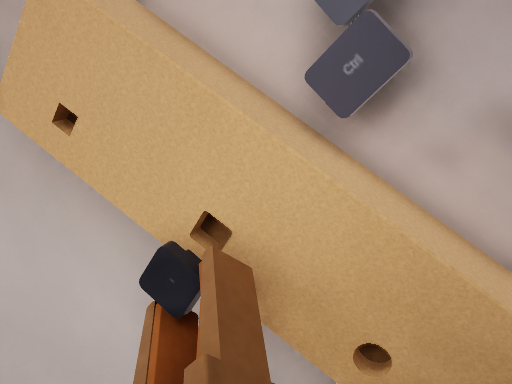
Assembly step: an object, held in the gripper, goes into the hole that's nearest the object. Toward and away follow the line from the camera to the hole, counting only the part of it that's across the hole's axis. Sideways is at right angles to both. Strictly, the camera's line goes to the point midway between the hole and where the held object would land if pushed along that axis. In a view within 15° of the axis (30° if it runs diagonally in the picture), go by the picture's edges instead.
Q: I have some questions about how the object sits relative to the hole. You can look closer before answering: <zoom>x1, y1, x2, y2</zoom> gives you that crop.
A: <zoom>120, 170, 260, 310</zoom>
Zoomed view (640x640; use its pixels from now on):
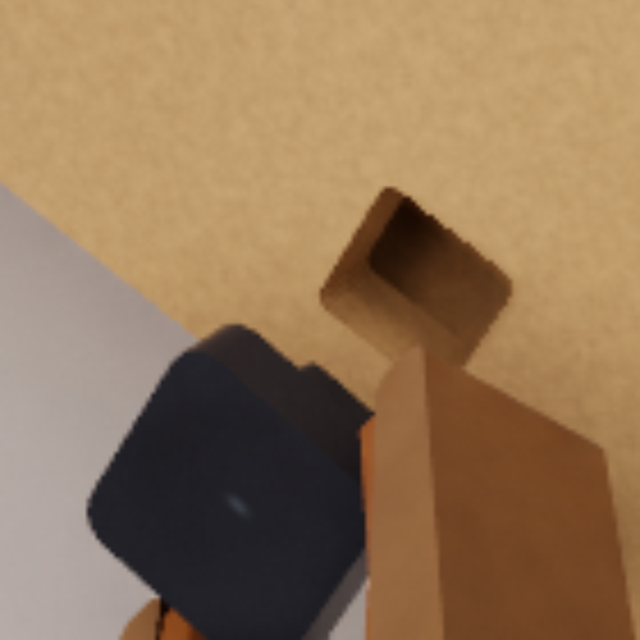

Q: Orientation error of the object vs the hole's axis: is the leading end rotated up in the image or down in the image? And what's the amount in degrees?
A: 5.7 degrees down

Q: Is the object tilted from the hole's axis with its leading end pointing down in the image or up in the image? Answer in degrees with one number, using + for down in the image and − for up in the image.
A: 5.7

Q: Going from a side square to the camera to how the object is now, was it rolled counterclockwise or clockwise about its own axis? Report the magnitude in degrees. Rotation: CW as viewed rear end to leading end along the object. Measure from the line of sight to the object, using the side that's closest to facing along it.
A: 20.6 degrees counterclockwise

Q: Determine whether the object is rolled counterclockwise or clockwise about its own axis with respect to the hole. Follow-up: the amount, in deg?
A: 0.2 degrees counterclockwise

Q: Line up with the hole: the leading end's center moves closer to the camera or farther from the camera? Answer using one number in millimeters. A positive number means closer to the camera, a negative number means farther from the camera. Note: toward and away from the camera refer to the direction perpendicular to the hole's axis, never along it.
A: 4.5

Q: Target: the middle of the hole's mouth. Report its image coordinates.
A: x=414, y=292

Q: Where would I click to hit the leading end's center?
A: x=328, y=451

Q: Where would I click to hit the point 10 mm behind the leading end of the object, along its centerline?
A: x=241, y=506

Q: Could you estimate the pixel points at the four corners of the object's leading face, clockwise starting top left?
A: x=310, y=356, x=414, y=447, x=346, y=546, x=245, y=456

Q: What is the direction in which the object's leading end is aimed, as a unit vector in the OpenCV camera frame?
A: [0.39, -0.18, 0.90]

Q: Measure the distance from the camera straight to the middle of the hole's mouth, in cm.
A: 15.5 cm

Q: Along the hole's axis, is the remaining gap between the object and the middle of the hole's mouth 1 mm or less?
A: No

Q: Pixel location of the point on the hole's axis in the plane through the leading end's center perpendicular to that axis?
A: x=329, y=362

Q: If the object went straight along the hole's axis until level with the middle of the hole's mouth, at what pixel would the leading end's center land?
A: x=412, y=377

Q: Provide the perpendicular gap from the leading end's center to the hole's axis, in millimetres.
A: 6.1
